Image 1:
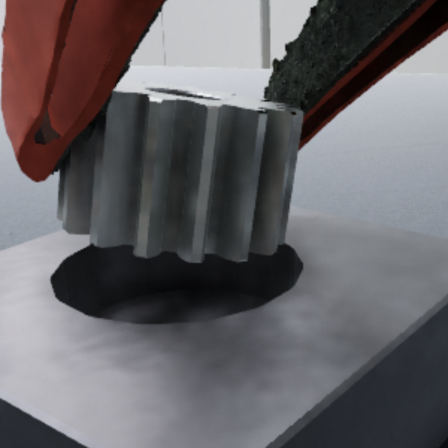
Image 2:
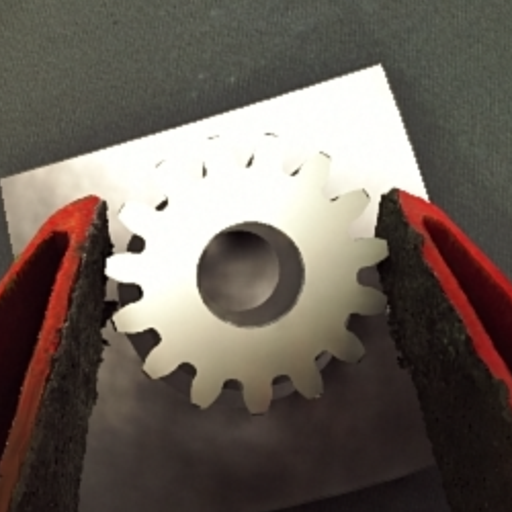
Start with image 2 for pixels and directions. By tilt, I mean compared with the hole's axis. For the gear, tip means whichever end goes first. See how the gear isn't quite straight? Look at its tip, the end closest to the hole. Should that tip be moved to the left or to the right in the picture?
Right
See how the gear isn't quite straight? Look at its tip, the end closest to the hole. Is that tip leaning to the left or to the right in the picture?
Left
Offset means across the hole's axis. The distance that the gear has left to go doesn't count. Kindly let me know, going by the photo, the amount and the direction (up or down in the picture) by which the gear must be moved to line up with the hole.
Down, 4.5 mm
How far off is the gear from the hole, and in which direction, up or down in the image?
4.5 mm up
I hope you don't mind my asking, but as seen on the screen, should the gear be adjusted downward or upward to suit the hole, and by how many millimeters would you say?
Downward, 4.5 mm
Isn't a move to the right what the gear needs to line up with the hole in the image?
No
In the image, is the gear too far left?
No
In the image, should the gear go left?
Yes
